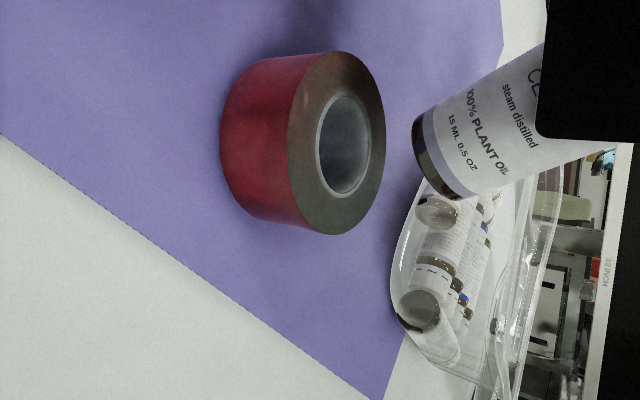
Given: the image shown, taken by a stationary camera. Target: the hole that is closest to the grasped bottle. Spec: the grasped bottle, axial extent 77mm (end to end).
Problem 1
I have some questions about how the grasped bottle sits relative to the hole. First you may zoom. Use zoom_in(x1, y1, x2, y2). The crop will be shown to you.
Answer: zoom_in(300, 20, 600, 320)
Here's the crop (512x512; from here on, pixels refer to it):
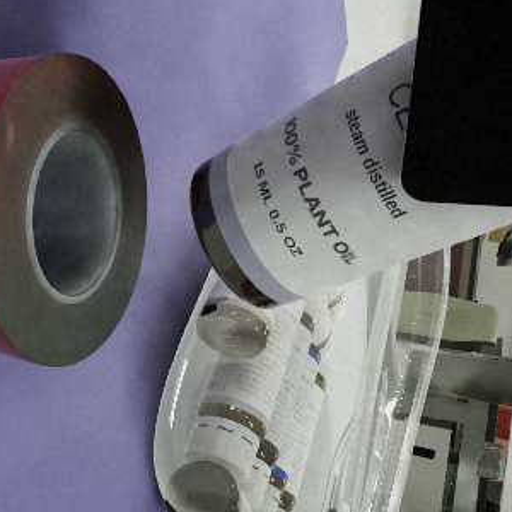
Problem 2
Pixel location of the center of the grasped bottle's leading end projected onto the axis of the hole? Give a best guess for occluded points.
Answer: x=235, y=220
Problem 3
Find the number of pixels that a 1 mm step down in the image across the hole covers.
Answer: 6.1
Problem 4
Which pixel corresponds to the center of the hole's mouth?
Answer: x=78, y=214
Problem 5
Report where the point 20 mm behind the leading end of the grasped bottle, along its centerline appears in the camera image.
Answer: x=374, y=171
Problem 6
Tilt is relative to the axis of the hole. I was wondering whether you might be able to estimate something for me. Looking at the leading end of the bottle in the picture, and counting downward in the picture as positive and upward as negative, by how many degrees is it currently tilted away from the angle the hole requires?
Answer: +26.4°
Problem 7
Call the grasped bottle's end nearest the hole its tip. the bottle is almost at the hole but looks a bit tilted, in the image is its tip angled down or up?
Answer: its tip is angled down.
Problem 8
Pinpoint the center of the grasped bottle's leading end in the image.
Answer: x=235, y=236
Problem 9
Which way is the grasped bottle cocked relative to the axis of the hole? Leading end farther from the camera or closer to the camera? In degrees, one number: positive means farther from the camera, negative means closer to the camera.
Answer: 9.5
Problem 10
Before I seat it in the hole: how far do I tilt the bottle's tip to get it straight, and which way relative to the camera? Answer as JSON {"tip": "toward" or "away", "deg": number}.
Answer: {"tip": "toward", "deg": 9.5}
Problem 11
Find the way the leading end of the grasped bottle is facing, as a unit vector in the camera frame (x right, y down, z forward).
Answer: [-0.65, 0.33, 0.69]
